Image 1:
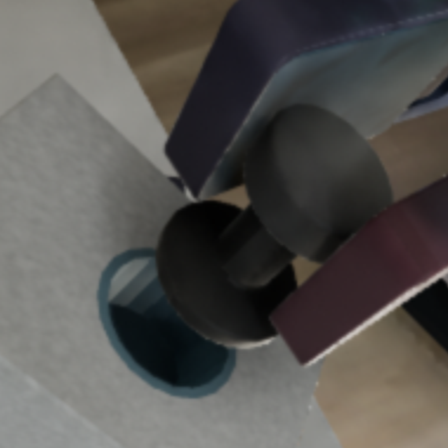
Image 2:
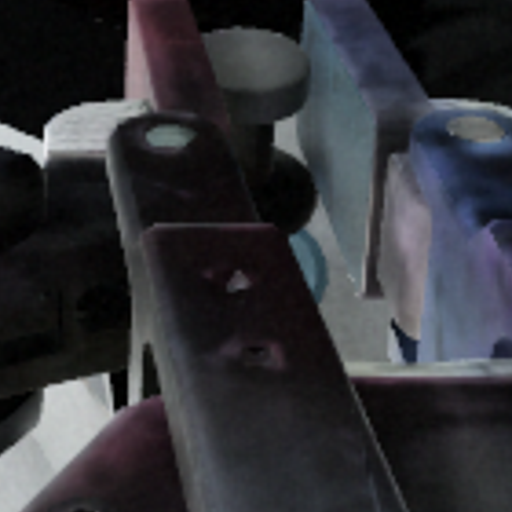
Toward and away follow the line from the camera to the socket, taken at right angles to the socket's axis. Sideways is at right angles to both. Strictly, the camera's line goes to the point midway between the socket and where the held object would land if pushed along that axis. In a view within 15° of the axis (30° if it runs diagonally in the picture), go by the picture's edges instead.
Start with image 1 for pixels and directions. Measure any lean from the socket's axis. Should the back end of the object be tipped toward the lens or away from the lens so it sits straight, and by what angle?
Away from the lens, 8°

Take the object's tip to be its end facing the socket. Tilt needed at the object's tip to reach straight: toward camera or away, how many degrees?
Toward, 8°
